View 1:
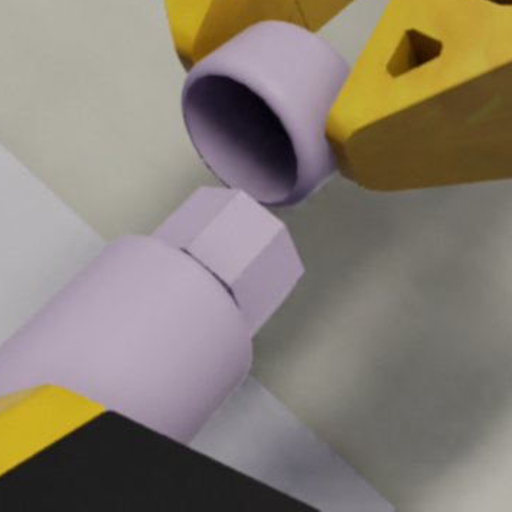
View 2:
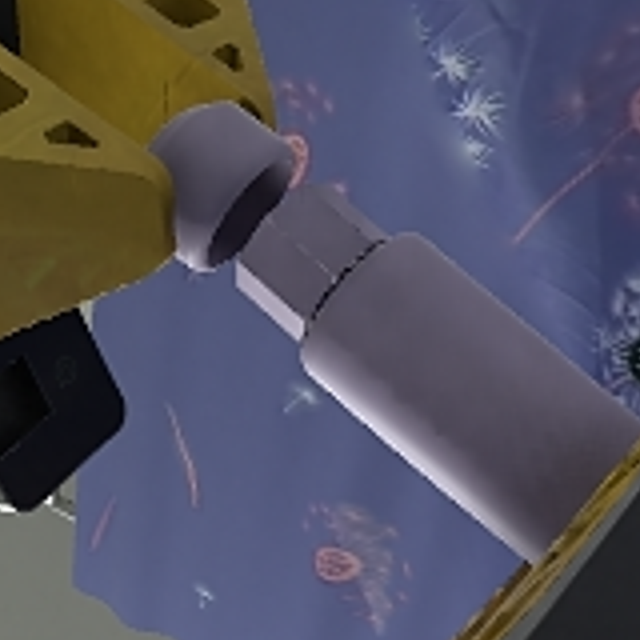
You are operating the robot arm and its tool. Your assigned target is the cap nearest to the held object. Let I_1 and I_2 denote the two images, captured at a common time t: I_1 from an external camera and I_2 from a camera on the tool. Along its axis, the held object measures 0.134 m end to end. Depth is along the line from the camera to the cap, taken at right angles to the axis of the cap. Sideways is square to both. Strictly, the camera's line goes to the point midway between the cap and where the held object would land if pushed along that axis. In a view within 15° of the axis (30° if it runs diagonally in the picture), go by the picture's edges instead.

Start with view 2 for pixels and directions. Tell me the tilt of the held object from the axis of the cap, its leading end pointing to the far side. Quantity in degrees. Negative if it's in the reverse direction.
5

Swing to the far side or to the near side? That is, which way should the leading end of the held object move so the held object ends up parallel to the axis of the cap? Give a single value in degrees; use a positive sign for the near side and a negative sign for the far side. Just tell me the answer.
5

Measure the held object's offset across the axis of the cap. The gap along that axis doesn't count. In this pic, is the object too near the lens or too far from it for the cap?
Too near

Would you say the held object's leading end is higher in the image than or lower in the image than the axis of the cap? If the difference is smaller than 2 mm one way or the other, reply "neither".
neither

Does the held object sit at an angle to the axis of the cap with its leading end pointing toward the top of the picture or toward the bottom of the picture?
up

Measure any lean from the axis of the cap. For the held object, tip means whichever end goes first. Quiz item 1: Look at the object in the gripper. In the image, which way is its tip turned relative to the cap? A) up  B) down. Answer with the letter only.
A
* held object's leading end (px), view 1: (243, 241)
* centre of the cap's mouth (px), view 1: (239, 139)
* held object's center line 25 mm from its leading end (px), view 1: (112, 381)
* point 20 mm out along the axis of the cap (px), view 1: (126, 226)
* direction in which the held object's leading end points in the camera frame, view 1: [0.61, -0.51, 0.61]
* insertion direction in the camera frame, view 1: [0.69, -0.46, 0.55]
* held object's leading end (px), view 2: (281, 234)
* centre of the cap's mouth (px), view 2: (250, 213)
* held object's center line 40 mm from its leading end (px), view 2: (527, 445)
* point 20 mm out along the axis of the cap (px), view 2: (364, 300)
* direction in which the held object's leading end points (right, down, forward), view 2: [-0.77, -0.64, 0.06]
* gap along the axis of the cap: 8 mm
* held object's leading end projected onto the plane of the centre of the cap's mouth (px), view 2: (234, 197)
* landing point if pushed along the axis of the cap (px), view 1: (285, 206)
